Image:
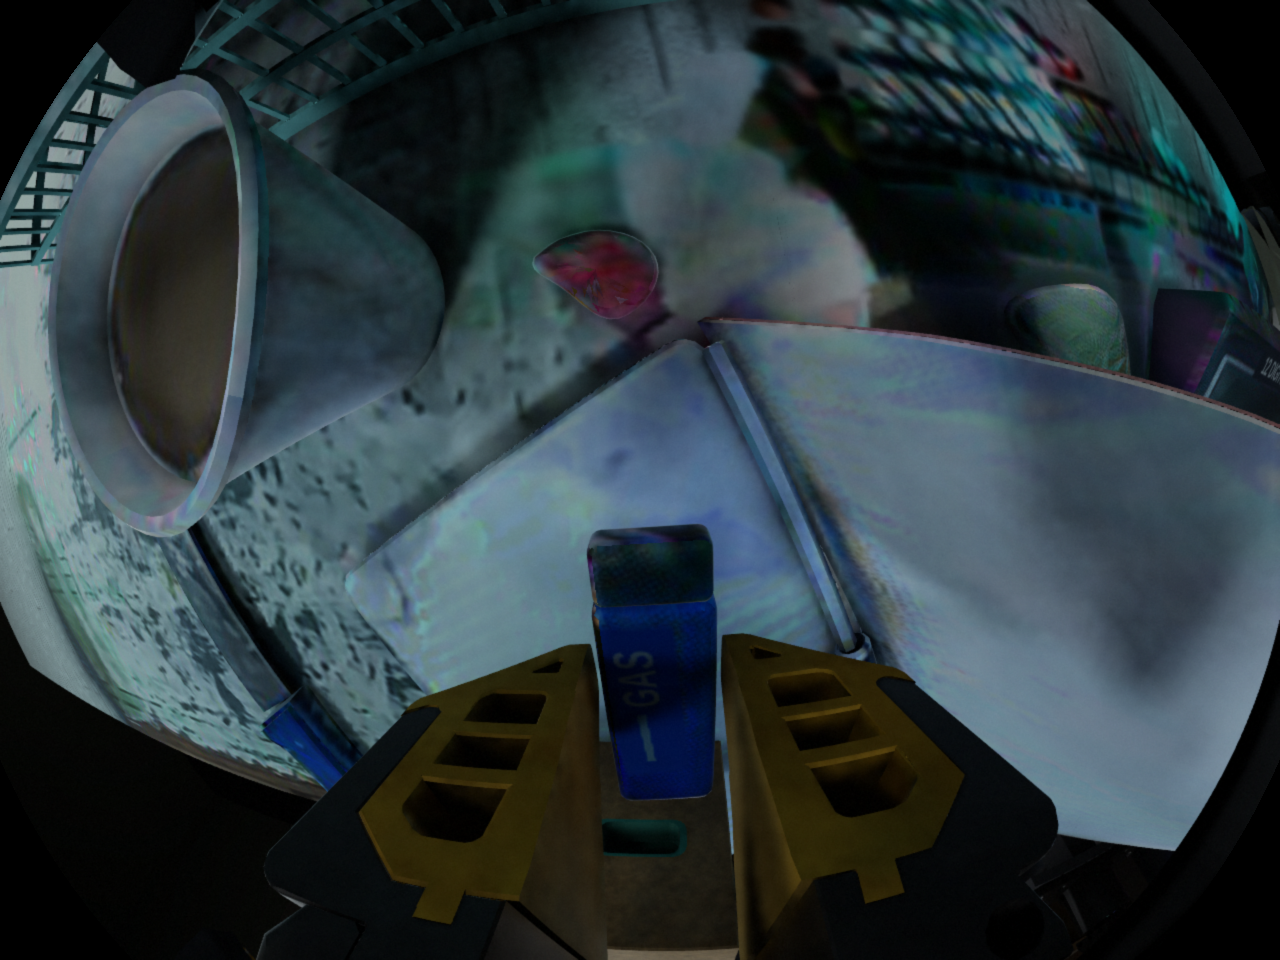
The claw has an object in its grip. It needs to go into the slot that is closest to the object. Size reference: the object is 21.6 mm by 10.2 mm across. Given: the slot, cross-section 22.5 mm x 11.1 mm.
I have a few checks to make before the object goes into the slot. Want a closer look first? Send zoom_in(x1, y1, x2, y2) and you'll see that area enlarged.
zoom_in(420, 400, 980, 960)
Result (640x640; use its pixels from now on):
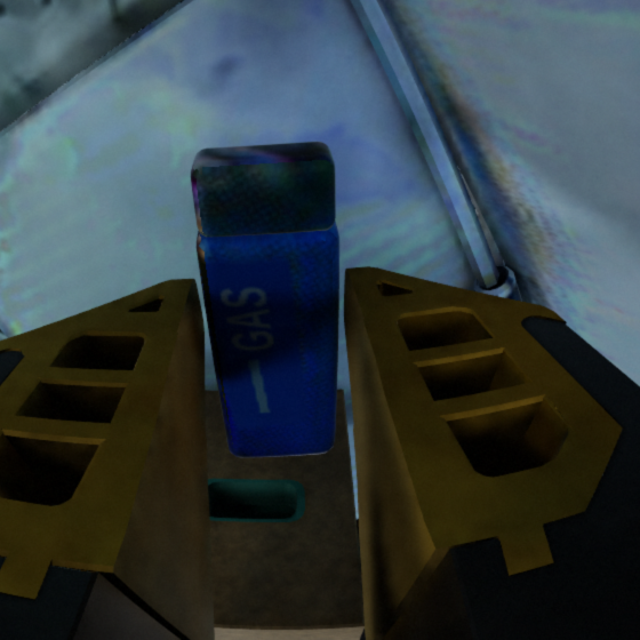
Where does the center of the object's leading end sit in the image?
[281, 442]
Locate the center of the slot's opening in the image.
[250, 500]
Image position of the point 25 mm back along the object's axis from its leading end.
[276, 363]
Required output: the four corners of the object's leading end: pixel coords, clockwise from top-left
[232, 427], [329, 422], [333, 456], [230, 462]
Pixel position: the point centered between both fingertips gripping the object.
[271, 291]
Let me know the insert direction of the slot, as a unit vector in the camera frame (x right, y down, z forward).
[0.05, 0.95, 0.30]
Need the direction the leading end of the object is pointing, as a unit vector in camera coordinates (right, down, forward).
[0.07, 0.95, 0.29]
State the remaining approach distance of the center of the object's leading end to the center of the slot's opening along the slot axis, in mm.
27.7 mm
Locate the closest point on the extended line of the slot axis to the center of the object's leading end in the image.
[243, 437]
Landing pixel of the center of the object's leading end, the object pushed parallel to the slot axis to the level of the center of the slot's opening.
[283, 505]
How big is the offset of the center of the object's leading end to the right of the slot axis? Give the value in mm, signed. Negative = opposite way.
7.8
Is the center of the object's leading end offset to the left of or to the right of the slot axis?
Right
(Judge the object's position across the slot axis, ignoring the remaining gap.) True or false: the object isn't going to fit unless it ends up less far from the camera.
False
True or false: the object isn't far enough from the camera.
True
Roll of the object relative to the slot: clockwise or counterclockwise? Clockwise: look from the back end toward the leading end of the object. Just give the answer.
Counterclockwise
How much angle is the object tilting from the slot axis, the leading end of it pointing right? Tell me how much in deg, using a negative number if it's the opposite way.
1
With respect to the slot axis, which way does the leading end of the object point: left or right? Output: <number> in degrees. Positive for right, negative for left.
1
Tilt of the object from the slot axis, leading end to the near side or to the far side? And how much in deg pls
0°
